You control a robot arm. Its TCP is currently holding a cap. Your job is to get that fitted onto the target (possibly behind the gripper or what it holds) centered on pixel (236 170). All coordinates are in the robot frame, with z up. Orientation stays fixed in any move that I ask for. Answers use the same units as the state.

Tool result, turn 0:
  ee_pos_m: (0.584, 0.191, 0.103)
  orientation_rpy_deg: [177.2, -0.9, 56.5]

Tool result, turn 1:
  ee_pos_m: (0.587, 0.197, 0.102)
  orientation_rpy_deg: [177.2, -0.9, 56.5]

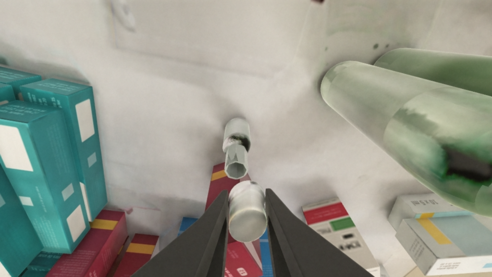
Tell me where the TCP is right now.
(0.587, 0.197, 0.102)
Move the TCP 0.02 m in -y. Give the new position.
(0.587, 0.177, 0.102)
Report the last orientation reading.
[177.2, -0.9, 56.5]
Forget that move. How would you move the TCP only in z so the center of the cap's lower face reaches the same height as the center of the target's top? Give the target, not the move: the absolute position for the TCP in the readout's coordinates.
(0.587, 0.197, 0.077)
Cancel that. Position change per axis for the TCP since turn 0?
(0.003, 0.006, -0.001)
